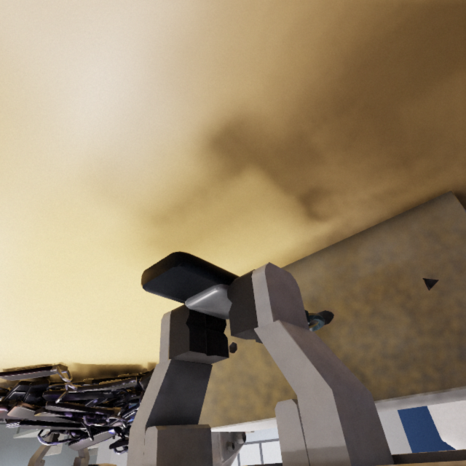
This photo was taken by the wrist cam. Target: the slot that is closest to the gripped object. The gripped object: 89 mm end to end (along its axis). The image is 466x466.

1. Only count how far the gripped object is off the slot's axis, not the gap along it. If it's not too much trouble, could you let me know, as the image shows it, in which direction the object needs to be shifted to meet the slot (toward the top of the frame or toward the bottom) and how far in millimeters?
Toward the top of the frame, 4 mm
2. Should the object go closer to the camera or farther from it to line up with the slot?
Farther
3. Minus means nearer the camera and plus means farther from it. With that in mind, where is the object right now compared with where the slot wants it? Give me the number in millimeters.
-8 mm
